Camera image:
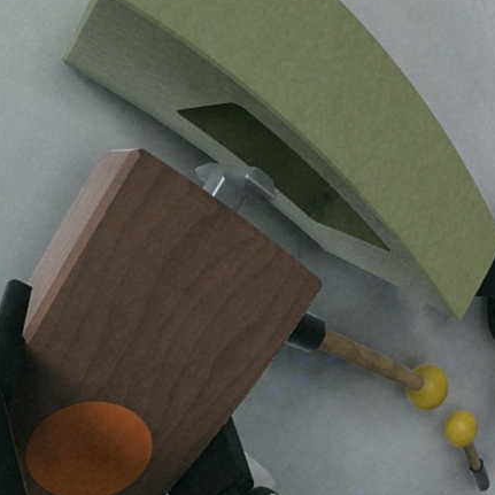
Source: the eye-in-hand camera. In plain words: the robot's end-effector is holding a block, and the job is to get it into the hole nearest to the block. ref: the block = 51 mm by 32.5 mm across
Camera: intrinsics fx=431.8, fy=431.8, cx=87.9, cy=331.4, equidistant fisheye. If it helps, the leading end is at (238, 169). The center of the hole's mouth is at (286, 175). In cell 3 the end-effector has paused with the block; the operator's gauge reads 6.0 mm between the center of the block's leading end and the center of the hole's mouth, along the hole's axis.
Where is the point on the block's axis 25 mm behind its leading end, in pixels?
(181, 262)
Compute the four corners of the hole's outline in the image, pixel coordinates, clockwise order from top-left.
(173, 110), (236, 101), (393, 253), (313, 220)
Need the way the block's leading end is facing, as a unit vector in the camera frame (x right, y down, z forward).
[0.50, -0.82, -0.28]
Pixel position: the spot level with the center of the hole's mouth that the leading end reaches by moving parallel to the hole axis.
(252, 148)
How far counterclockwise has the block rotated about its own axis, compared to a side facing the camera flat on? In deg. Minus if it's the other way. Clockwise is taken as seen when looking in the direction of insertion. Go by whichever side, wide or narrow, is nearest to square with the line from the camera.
-24
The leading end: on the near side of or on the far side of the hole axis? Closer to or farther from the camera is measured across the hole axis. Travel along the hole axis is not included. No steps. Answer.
Near side
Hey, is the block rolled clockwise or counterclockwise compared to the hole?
Counterclockwise
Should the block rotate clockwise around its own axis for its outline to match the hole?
Yes
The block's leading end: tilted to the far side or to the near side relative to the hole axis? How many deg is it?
Far side, 1°
